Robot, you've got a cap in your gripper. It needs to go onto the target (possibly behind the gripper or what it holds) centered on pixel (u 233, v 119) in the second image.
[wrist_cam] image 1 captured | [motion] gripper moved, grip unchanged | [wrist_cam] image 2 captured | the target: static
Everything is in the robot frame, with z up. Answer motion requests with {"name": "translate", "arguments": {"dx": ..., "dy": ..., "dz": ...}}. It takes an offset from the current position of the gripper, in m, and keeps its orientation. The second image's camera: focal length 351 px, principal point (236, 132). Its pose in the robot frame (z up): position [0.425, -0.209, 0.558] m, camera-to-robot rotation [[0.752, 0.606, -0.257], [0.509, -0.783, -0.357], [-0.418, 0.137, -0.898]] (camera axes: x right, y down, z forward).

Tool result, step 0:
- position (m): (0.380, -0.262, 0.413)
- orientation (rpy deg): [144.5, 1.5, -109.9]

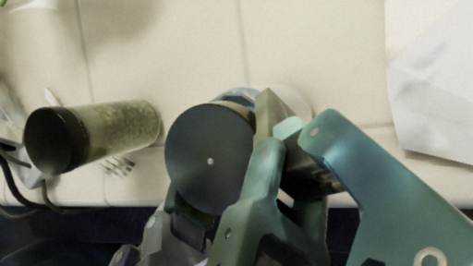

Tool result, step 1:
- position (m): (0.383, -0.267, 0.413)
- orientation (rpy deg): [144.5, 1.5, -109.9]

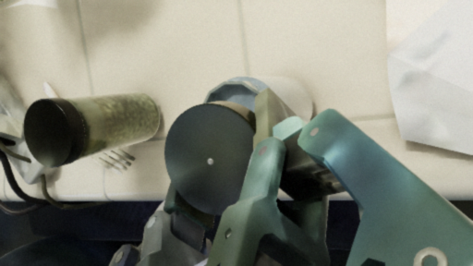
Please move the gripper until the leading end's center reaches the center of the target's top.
{"name": "translate", "arguments": {"dx": -0.014, "dy": 0.004, "dz": -0.029}}

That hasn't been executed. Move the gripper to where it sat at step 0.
{"name": "translate", "arguments": {"dx": -0.003, "dy": 0.005, "dz": 0.000}}

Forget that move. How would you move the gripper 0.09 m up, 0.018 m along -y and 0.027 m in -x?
{"name": "translate", "arguments": {"dx": -0.027, "dy": -0.018, "dz": 0.090}}
